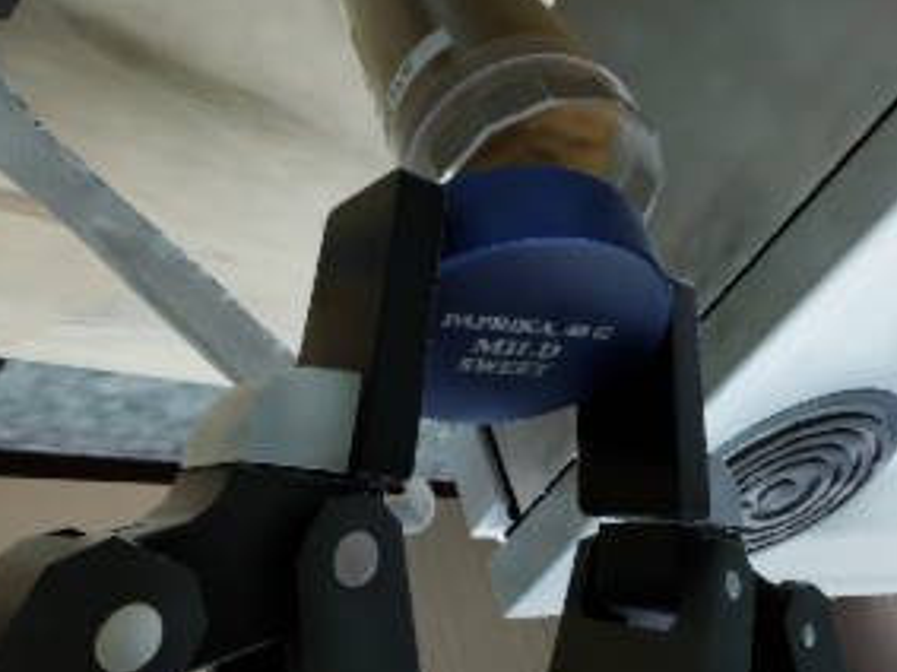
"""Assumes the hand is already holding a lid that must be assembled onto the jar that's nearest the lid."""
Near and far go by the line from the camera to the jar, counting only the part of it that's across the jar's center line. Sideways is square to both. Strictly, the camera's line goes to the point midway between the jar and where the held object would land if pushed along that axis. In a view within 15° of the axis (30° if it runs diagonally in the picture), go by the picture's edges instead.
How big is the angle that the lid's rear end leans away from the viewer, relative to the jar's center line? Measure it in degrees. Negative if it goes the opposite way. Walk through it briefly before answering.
Leading end at [502, 276]
10 mm back along its center line: [514, 326]
If it were straight, that would be at [523, 320]
The difference has a component of 1.9 px away from the viewer
At about 4.17 px/mm, that's 1.9 / 4.17 = 0.5 mm
Its rear end leans asin(0.5 / 10) = 3° that way, so its leading end points toward the viewer
So: +3
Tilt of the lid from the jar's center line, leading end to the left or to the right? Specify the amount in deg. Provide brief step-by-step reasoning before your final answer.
Leading end at [502, 276]
10 mm back along its center line: [514, 326]
If it were straight, that would be at [523, 320]
The difference has a component of 10.4 px to the left
At about 6.55 px/mm, that's 10.4 / 6.55 = 1.6 mm
Its rear end leans asin(1.6 / 10) = 9° that way, so its leading end points to the right
So: Right, 9°
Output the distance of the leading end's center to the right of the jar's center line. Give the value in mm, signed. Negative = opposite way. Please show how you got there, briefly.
Leading end at [502, 276], jar at [551, 206]
Gap along the axis ≈ 6.9 mm
Pushed straight on, it lands at [490, 248]
Its miss has a component of 73.4 px to the left
Scale that way ≈ 5.9 px/mm
Offset = 73.4 / 5.9 = 12.4 mm
So: -12.4
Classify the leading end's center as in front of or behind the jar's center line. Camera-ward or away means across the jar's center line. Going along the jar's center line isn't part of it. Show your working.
Leading end at [502, 276], jar at [551, 206]
Gap along the axis ≈ 6.9 mm
Pushed straight on, it lands at [490, 248]
Its miss has a component of 8.6 px away from the viewer
Scale that way ≈ 4.2 px/mm
Offset = 8.6 / 4.2 = 2.0 mm
So: Behind
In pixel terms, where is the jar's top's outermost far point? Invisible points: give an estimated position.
[585, 279]
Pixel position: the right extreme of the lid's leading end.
[644, 222]
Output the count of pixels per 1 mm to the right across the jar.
5.9
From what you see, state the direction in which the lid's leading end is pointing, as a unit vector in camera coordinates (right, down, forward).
[-0.17, -0.68, 0.72]
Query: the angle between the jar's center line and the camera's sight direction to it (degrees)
44°
